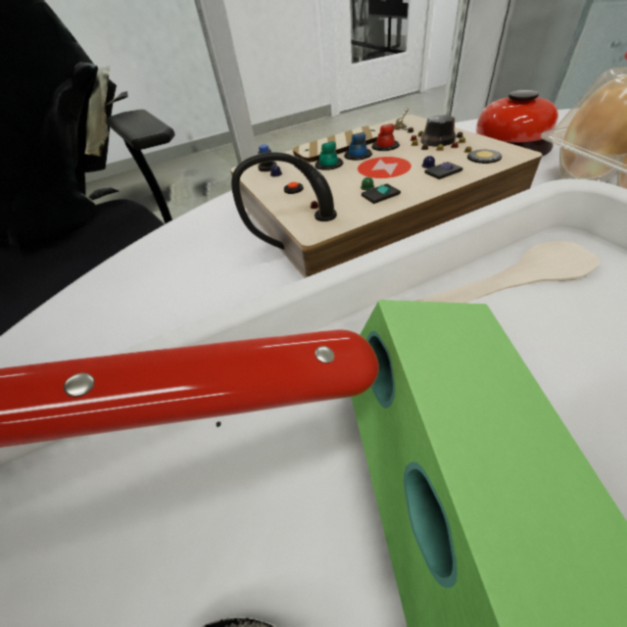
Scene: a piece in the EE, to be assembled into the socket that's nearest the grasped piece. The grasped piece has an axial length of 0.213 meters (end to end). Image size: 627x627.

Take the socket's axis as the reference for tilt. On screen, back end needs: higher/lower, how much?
Higher, 6°

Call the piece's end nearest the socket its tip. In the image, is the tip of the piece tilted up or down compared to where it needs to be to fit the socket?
up

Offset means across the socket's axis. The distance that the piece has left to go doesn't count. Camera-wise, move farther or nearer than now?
Farther

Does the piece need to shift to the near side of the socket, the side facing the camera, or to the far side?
far

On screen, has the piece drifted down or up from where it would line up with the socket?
Up

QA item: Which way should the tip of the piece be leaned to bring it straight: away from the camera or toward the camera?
The tip should be leaned 6° toward the camera.

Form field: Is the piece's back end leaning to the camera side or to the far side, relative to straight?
The back end leans 6° to the camera side.
